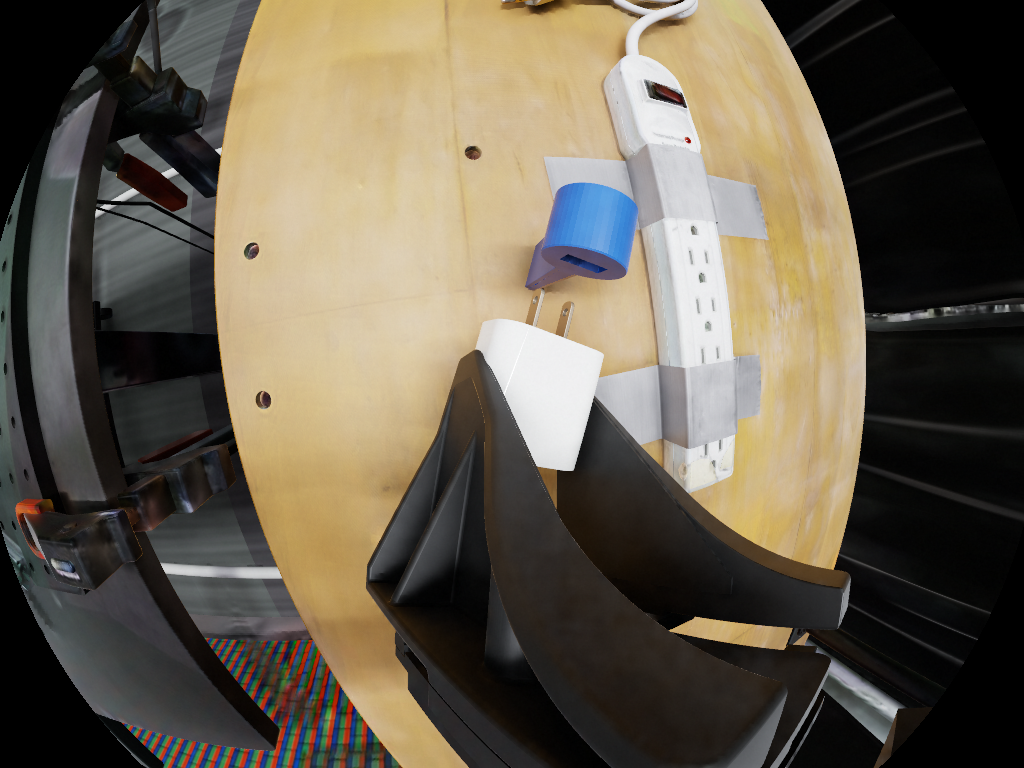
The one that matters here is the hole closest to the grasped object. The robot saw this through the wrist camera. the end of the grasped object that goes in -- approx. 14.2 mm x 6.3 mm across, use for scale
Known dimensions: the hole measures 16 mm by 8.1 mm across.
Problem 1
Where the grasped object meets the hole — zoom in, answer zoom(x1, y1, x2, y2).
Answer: zoom(420, 240, 660, 480)
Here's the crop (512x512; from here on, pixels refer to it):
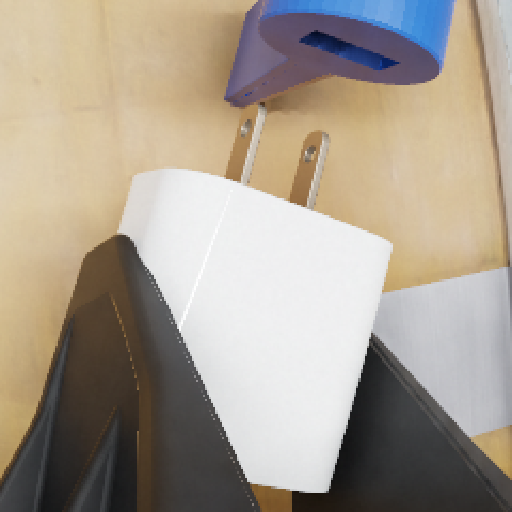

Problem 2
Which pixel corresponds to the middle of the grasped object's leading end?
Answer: [288, 119]

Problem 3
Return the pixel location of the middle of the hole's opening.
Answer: [348, 51]

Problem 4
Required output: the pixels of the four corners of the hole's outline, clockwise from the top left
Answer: [297, 40], [315, 30], [400, 63], [378, 71]

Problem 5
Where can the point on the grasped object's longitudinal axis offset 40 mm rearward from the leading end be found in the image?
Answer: [226, 353]

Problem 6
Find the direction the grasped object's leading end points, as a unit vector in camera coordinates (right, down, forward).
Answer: [0.26, -0.97, 0.02]

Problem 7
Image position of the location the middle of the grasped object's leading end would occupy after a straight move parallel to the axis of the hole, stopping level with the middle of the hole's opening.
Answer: [307, 42]

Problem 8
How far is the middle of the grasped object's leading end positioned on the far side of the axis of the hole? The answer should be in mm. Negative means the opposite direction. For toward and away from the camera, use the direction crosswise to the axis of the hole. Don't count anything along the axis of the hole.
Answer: 0.5

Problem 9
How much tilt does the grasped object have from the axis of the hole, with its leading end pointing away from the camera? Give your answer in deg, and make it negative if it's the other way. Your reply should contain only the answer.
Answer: 4

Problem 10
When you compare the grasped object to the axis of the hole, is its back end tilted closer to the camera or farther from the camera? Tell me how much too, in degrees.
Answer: Closer, 4 degrees

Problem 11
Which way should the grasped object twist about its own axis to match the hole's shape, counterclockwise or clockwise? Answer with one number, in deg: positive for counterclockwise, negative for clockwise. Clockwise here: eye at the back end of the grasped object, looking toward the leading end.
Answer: 10

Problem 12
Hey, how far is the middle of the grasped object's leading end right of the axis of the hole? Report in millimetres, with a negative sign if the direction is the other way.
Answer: -7.2

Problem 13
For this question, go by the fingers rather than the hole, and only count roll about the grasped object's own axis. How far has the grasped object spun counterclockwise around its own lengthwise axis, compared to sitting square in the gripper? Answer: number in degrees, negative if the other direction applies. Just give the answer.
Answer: 5

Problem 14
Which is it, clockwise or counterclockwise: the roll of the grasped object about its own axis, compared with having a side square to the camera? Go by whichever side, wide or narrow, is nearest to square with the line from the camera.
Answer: Clockwise
